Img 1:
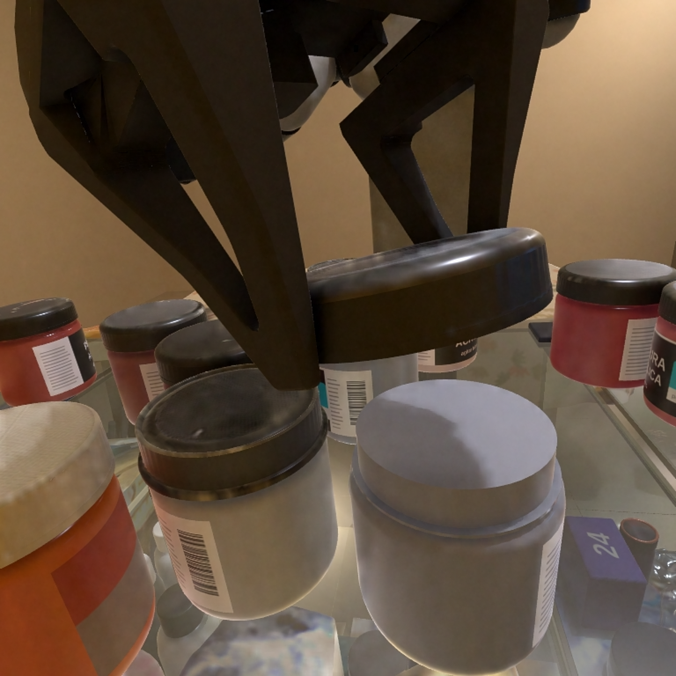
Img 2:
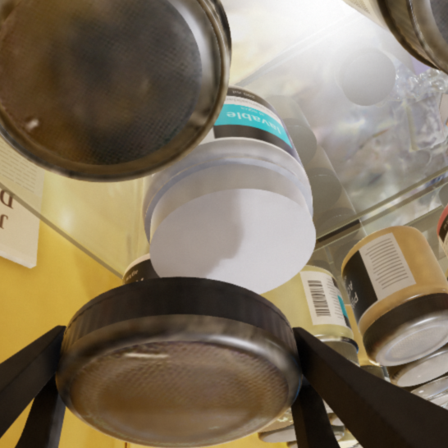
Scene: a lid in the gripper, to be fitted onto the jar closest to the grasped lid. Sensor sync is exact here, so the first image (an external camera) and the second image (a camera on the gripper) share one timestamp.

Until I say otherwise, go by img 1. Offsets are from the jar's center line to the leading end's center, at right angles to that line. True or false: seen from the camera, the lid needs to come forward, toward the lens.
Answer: False
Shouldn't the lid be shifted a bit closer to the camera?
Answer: No
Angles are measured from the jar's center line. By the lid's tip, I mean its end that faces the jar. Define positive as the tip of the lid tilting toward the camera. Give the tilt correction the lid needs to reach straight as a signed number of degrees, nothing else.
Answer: -6
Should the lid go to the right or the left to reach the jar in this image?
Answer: The right
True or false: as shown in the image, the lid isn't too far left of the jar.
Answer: False
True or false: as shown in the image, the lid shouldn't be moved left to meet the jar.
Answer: True
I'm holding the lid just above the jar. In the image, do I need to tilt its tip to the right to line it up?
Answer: No
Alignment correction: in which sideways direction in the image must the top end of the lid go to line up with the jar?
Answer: Right
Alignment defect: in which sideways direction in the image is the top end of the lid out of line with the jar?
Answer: Left
